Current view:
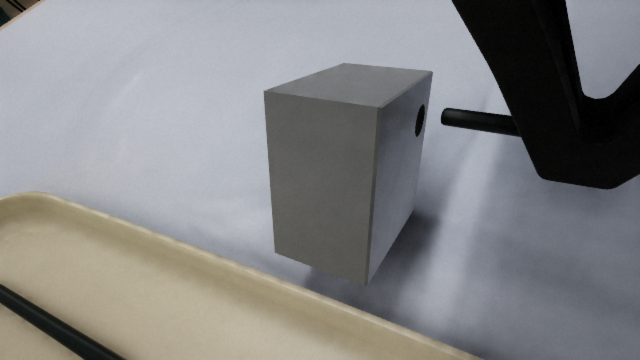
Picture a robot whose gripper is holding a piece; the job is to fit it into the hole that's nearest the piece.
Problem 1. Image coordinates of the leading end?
(441, 115)

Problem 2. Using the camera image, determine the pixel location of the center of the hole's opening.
(420, 120)

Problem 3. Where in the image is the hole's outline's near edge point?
(416, 120)

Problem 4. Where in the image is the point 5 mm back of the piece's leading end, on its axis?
(463, 118)

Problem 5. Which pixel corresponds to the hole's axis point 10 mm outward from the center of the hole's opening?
(460, 126)

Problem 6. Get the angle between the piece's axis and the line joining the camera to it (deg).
80

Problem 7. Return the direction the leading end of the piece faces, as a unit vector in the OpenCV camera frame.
[-0.87, -0.22, 0.44]

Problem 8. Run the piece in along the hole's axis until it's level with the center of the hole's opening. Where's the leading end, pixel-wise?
(420, 112)
